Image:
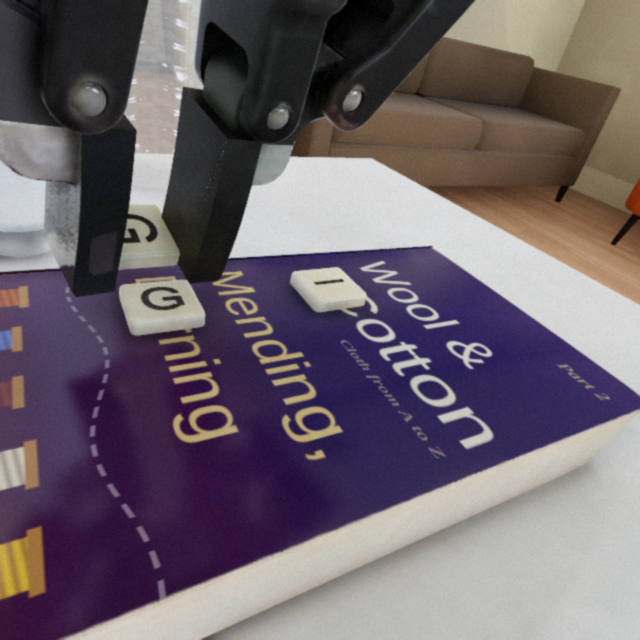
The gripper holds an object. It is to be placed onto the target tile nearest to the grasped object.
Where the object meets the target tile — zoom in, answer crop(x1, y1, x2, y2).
crop(20, 140, 280, 400)
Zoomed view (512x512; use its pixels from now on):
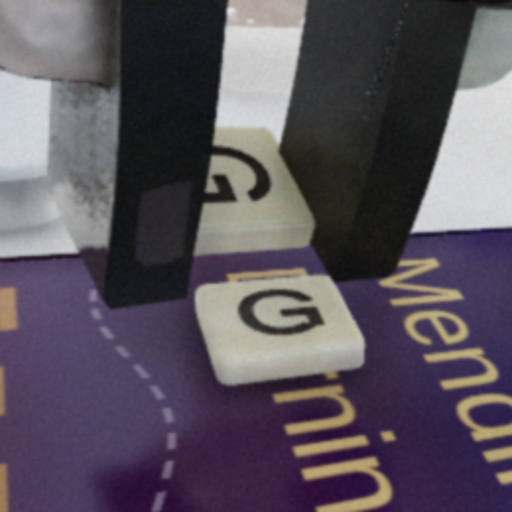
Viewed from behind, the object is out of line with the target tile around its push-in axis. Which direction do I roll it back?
Clockwise
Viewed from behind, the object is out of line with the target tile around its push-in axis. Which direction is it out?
Counterclockwise
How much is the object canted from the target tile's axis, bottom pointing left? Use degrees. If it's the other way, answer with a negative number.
9.9
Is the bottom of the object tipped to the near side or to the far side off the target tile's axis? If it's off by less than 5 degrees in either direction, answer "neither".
far side
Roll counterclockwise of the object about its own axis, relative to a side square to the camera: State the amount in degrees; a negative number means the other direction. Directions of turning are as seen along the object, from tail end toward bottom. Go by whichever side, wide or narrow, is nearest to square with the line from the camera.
23.7
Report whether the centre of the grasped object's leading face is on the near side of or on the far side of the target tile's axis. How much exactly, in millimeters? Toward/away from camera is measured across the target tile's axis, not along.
3.1 mm to the far side
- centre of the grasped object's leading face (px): (216, 199)
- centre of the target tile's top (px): (279, 311)
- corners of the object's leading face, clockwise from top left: (115, 149), (266, 148), (314, 247), (158, 259)
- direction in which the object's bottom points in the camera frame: [-0.42, 0.62, 0.66]
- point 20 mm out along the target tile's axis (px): (279, 177)
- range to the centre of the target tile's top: 13.3 cm
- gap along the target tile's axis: 15.2 mm
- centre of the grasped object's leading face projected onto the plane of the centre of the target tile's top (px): (220, 299)
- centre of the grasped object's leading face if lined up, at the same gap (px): (279, 212)
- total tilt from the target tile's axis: 18.6 degrees
